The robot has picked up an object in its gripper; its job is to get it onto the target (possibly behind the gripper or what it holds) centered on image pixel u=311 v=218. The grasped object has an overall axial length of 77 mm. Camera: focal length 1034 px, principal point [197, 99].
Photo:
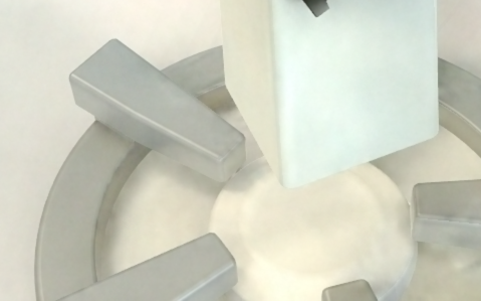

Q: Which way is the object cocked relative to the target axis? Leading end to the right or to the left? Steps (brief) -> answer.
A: Leading end at [328, 107]
20 mm back along its center line: [324, 35]
If it were straight, that would be at [329, 38]
The difference has a component of 5.3 px to the left
At about 5.33 px/mm, that's 5.3 / 5.33 = 1.0 mm
Its top leans asin(1.0 / 20) = 3° that way, so its leading end points to the right
So: right
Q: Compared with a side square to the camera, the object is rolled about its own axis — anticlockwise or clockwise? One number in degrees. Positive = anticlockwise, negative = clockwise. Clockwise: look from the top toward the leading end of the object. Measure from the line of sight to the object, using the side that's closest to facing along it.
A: +23
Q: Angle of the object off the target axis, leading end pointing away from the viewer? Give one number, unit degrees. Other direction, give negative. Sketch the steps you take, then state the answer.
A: Leading end at [328, 107]
20 mm back along its center line: [324, 35]
If it were straight, that would be at [329, 38]
The difference has a component of 3.7 px away from the viewer
At about 3.81 px/mm, that's 3.7 / 3.81 = 1.0 mm
Its top leans asin(1.0 / 20) = 3° that way, so its leading end points toward the viewer
So: -3
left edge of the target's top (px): [233, 216]
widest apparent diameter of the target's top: 153 px
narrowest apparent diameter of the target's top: 126 px
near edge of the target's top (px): [309, 286]
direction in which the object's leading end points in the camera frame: [0.12, 0.69, 0.71]
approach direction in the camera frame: [0.08, 0.65, 0.75]
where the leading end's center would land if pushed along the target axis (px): [325, 215]
